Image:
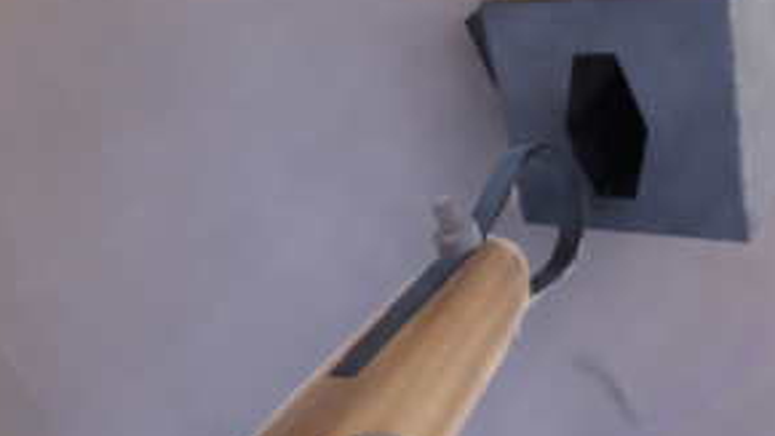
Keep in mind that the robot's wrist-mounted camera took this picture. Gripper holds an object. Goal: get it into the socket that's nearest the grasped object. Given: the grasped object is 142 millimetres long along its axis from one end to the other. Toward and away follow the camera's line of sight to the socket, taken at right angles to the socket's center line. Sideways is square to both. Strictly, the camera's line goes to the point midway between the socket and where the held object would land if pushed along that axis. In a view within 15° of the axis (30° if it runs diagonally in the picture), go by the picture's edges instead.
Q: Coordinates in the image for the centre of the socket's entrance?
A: (605, 128)

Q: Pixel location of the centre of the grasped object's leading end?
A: (568, 174)

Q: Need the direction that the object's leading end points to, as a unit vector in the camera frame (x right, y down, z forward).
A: [0.52, -0.53, 0.66]

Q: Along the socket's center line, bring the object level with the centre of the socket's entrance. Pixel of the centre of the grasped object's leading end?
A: (576, 165)

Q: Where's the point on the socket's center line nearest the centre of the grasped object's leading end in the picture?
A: (598, 137)

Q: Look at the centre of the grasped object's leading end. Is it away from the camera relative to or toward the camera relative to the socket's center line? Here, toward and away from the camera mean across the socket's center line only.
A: away

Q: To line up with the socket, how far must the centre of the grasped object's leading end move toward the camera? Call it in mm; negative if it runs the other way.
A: 8.5
